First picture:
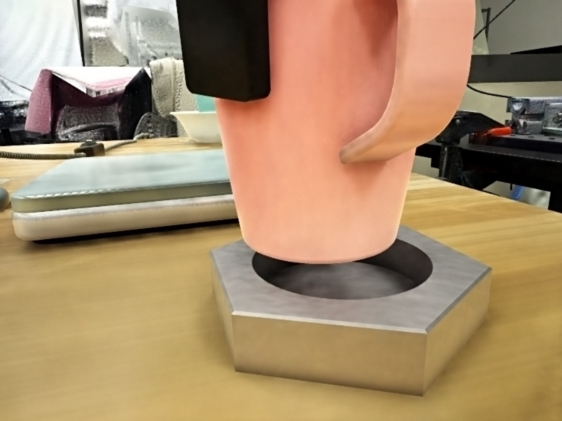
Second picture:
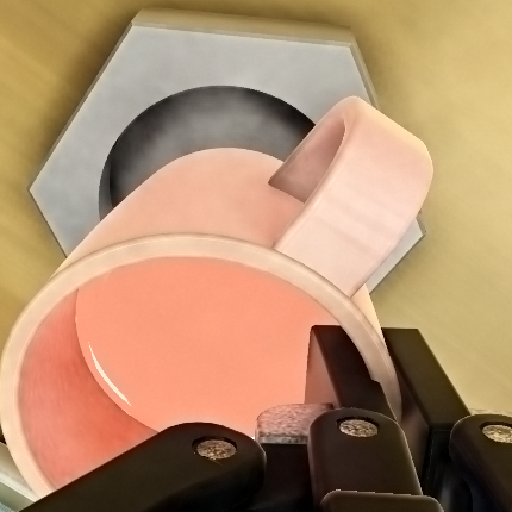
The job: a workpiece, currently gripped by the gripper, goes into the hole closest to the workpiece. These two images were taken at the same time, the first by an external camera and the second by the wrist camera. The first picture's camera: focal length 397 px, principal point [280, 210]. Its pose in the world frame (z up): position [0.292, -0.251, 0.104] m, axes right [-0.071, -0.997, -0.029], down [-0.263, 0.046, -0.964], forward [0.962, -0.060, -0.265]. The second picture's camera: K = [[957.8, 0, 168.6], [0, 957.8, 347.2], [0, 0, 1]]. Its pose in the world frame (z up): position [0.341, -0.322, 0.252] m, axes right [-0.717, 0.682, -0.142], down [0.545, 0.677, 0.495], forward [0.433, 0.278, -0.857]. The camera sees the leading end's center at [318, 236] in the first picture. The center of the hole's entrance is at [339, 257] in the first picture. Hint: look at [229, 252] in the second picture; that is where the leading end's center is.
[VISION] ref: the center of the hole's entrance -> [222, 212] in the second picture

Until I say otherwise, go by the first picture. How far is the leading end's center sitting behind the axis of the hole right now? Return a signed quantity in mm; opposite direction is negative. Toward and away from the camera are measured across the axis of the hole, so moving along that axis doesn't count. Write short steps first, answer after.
The first picture: leading end at [318, 236], hole at [339, 257]
The second picture: leading end at [229, 252], hole at [222, 212]
Let g be the gap along the axis, d the offset away from the first picture's camera, and s the offset to the right in the first picture
s ≈ -6.7 mm
In the first picture it looks 6.5 mm out along the axis: 0.93 g + 0.38 d + 0.01 s = 6.5
In the second picture it looks 3.7 mm across the axis (right is positive): -0.71 d - 0.7 s = 3.7
Solving: g = 6.5 mm, d = 1.4 mm
So: 1.4

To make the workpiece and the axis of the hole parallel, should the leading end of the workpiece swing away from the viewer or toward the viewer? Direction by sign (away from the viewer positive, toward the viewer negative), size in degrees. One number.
0

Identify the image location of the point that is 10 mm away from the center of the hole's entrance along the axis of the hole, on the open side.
[339, 227]

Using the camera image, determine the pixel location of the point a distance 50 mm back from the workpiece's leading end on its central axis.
[317, 68]

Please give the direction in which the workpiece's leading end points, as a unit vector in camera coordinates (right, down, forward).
[0.03, 0.96, 0.27]

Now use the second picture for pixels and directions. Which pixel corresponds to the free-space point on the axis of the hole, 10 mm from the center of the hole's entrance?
[217, 229]

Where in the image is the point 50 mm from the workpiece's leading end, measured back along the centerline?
[204, 370]

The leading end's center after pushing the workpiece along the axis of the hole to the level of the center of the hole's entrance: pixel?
[232, 240]

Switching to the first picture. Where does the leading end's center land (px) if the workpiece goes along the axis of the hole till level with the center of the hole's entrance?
[318, 255]

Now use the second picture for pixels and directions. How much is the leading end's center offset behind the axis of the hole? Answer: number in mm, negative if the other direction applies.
5.9

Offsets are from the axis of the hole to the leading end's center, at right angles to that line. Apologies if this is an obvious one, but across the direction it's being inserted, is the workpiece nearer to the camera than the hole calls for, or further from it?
further

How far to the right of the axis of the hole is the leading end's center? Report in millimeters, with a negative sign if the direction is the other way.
3.5

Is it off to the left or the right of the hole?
right
